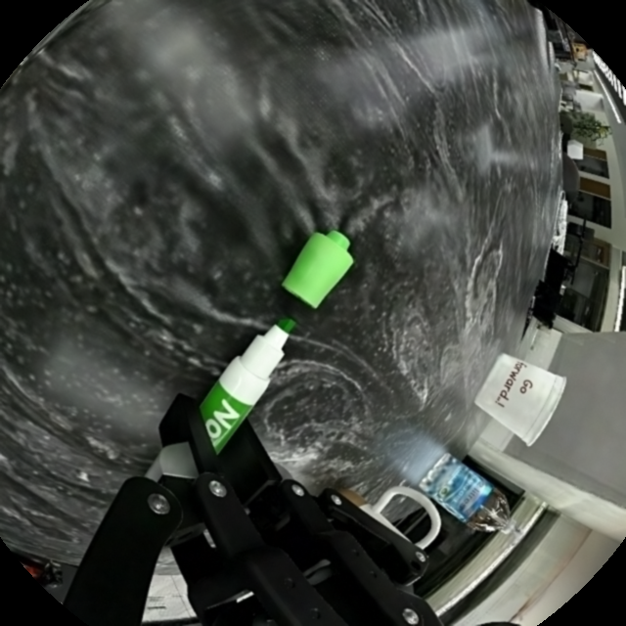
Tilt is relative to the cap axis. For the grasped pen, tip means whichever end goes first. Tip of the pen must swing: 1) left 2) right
1
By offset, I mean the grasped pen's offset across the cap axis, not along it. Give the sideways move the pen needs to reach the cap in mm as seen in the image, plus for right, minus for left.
-3 mm
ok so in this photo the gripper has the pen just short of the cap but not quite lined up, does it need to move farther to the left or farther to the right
farther to the left
